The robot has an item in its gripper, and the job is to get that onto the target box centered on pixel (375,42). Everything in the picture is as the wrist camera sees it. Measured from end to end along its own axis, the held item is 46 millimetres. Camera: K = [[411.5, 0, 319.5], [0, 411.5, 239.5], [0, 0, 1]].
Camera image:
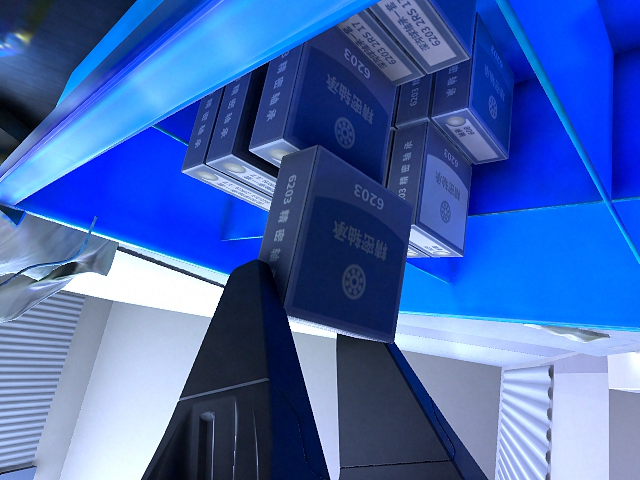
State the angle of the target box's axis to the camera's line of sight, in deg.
49 degrees
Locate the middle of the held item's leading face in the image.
[352, 182]
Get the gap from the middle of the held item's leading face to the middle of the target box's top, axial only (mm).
45.9 mm
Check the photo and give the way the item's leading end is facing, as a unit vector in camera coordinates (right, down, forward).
[0.19, -0.95, 0.25]
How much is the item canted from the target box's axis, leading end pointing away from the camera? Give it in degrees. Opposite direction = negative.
0
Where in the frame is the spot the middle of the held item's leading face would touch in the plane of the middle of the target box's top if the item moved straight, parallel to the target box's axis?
[373, 58]
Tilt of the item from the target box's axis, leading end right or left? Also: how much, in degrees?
Right, 1 degree
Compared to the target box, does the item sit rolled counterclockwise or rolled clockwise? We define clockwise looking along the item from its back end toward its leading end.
Counterclockwise
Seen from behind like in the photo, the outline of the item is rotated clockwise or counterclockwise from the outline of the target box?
counterclockwise
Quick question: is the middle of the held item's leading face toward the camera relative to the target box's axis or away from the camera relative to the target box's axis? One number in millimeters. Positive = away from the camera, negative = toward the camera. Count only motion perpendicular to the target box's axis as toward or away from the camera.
7.5
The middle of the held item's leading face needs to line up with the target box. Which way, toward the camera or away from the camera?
Toward
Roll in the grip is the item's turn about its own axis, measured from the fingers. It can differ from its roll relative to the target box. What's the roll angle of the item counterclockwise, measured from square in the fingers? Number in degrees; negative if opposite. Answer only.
7
